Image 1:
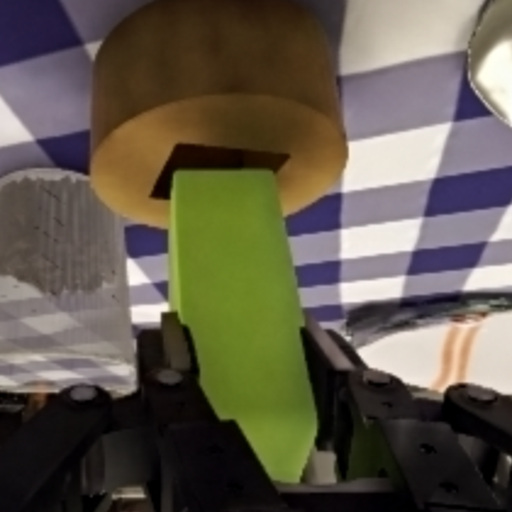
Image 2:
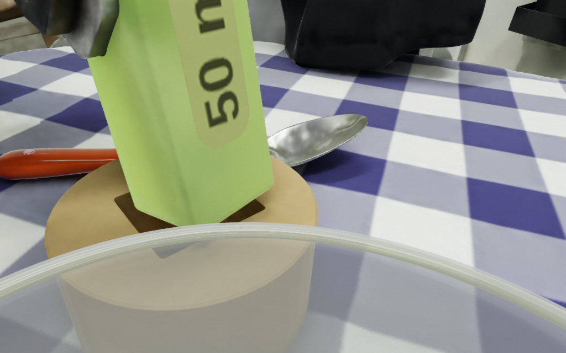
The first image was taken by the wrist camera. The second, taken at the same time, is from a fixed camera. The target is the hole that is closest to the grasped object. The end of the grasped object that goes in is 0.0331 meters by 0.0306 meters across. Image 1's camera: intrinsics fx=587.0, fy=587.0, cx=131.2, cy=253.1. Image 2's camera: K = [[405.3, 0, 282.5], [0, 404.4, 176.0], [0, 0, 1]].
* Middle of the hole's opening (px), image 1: [215, 177]
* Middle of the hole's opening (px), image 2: [189, 203]
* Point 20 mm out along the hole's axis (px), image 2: [183, 148]
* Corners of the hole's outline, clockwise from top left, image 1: [174, 141], [292, 154], [249, 207], [148, 198]
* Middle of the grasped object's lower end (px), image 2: [207, 201]
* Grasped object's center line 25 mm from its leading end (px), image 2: [190, 125]
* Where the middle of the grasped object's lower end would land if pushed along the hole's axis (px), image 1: [217, 188]

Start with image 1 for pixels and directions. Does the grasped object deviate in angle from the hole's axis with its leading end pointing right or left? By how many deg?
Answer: Left, 2°

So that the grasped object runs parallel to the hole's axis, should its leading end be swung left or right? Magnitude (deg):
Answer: Right, 2°
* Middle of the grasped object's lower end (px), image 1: [217, 197]

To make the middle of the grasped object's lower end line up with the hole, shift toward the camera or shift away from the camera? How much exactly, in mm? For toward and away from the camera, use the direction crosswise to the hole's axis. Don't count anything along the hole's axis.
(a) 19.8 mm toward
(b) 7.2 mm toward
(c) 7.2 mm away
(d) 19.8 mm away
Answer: b

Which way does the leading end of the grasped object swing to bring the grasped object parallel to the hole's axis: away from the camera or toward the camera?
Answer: Toward
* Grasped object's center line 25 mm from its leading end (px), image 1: [224, 257]
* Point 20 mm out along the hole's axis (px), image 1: [219, 232]
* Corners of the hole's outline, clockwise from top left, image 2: [109, 198], [209, 162], [268, 207], [161, 259]
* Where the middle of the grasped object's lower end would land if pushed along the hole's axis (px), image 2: [207, 209]

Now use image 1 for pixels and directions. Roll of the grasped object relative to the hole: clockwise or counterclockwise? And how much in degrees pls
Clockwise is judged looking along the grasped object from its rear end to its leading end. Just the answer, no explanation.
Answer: Counterclockwise, 11°

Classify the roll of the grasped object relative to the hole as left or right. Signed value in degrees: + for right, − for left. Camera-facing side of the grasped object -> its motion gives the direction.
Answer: -11

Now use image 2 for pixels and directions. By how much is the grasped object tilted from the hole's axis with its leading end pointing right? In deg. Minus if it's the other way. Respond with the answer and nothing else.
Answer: 7

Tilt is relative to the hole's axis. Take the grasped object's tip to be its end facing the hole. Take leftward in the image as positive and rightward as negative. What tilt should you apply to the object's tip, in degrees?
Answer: 7°
